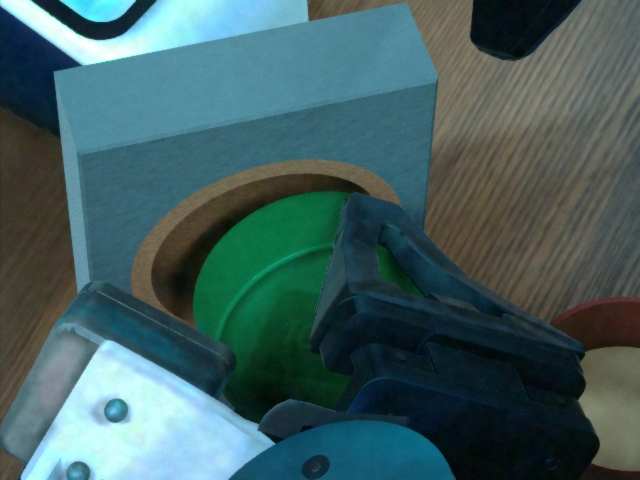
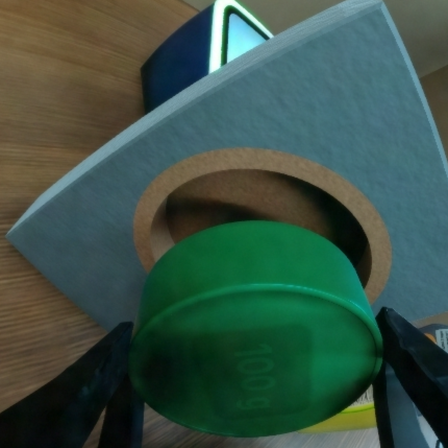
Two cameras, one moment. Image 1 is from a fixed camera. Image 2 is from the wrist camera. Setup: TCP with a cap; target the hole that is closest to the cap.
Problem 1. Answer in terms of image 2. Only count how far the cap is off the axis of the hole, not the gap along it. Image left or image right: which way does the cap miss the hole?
Image right
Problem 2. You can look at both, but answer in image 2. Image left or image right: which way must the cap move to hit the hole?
Image left
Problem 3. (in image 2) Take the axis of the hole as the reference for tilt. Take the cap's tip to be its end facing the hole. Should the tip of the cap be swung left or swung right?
It should be swung right.
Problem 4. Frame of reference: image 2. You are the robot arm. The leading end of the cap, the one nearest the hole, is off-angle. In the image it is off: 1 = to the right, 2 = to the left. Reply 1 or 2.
2
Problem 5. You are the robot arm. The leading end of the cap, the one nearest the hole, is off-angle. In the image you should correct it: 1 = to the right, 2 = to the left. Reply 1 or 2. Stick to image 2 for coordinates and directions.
1
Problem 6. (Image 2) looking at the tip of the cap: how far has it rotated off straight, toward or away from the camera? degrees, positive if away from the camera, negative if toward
+11.9°
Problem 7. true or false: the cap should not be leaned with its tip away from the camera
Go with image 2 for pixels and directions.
true
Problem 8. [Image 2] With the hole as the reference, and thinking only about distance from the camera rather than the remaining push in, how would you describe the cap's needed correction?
Closer to the camera
